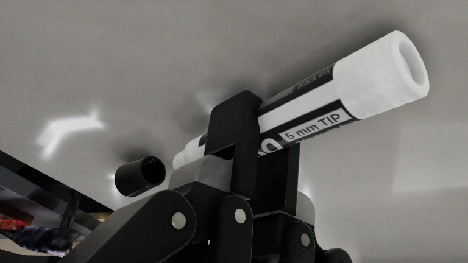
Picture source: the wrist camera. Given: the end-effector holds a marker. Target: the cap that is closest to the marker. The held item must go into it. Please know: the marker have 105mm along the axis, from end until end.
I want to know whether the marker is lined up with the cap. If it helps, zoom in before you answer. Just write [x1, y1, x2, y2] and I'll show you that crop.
[100, 130, 210, 240]
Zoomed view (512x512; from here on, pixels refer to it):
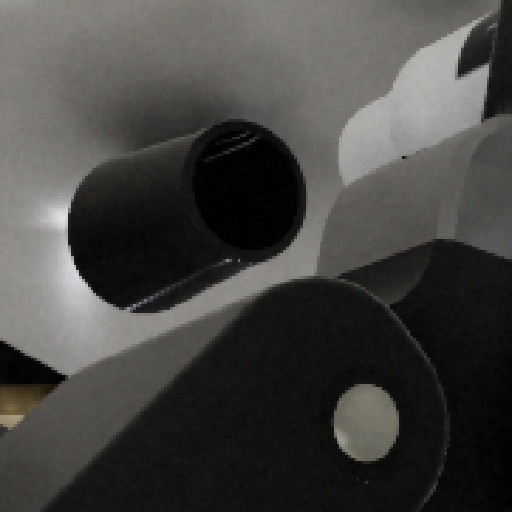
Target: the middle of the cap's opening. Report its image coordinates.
(247, 189)
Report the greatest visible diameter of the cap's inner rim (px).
123 px
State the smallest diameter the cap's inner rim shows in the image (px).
102 px
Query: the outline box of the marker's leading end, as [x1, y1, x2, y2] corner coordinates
[338, 103, 441, 223]
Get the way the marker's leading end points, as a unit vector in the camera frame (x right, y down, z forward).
[-0.65, 0.31, 0.70]
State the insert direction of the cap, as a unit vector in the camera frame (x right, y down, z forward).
[-0.70, 0.30, 0.65]
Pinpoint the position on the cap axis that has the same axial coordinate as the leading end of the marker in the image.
(384, 133)
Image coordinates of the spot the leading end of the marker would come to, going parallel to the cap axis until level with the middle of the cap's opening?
(253, 216)
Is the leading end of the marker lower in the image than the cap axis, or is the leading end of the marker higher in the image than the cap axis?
lower
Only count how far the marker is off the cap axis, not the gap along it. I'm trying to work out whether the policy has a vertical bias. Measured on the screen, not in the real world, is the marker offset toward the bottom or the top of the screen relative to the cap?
Bottom
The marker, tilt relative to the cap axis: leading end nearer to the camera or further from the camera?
further
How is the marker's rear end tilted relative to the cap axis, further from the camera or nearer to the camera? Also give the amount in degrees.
nearer, 3°
